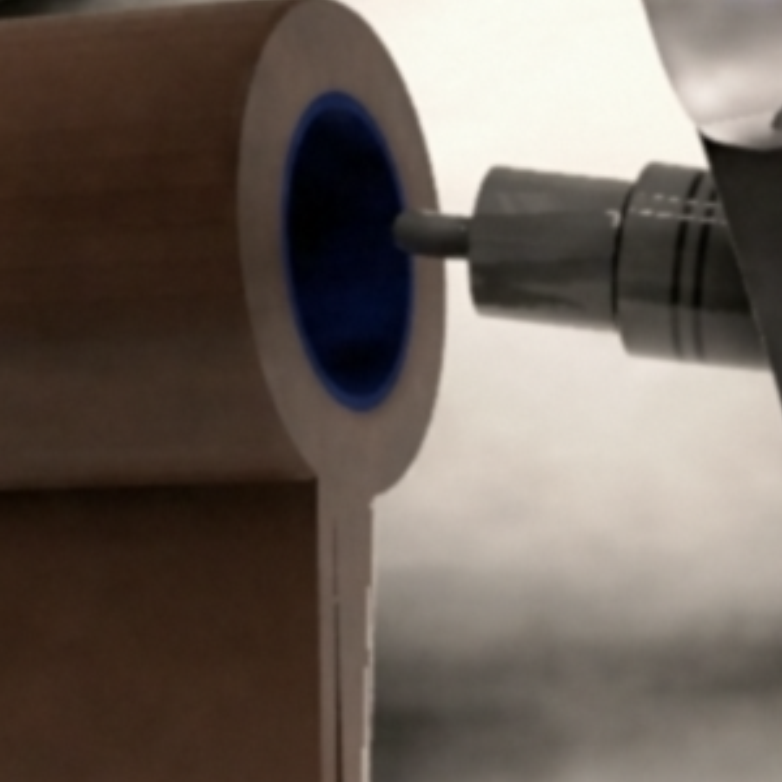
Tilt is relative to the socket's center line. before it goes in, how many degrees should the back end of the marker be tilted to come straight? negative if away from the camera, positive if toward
+5°

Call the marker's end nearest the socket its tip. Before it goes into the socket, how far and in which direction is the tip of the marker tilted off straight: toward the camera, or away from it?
5° toward the camera

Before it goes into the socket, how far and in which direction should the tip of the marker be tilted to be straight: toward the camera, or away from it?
5° away from the camera

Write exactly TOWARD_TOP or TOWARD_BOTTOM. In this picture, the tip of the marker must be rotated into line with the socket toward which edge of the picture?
TOWARD_BOTTOM

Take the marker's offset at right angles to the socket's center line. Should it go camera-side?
Yes.

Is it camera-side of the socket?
No.

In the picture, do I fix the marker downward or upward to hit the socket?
Fix it downward in the picture.

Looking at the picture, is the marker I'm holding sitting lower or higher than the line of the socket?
higher
